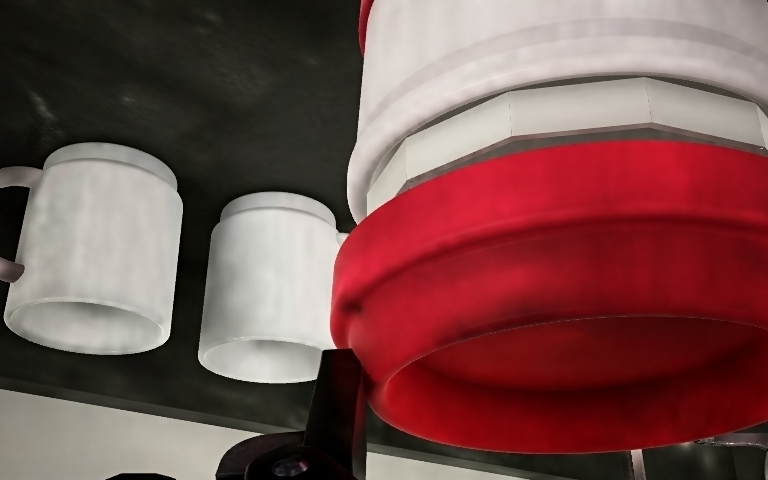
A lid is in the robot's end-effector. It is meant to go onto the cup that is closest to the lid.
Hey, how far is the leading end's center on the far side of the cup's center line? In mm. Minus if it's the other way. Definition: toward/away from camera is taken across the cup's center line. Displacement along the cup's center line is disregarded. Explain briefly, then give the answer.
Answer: Leading end at (578, 277), cup at (578, 240)
Gap along the axis ≈ 9.7 mm
Pushed straight on, it lands at (573, 230)
Its miss has a component of 11.1 px closer to the camera
Scale that way ≈ 2.28 px/mm
Offset = 11.1 / 2.28 = 4.9 mm
So: -4.9
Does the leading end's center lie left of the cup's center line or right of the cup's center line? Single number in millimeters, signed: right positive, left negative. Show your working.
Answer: Leading end at (578, 277), cup at (578, 240)
Gap along the axis ≈ 9.7 mm
Pushed straight on, it lands at (573, 230)
Its miss has a component of 3.7 px left
Scale that way ≈ 5.35 px/mm
Offset = 3.7 / 5.35 = 0.7 mm
So: -0.7
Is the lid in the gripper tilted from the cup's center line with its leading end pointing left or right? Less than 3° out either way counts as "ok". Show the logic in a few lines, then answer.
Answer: Leading end at (578, 277)
20 mm back along its center line: (590, 381)
If it were straight, that would be at (589, 382)
The difference has a component of 0.7 px right
At about 5.88 px/mm, that's 0.7 / 5.88 = 0.1 mm
Its tail end leans asin(0.1 / 20) = 0° that way
So: ok
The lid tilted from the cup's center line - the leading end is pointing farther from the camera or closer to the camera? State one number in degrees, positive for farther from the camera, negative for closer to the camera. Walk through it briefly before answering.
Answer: Leading end at (578, 277)
20 mm back along its center line: (590, 381)
If it were straight, that would be at (589, 382)
The difference has a component of 0.8 px closer to the camera
At about 1.67 px/mm, that's 0.8 / 1.67 = 0.5 mm
Its tail end leans asin(0.5 / 20) = 1° that way, so its leading end points farther from the camera
So: 1
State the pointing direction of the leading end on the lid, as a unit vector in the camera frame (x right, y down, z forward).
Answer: [0.00, -0.89, 0.46]
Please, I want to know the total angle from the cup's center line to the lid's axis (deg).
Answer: 1°
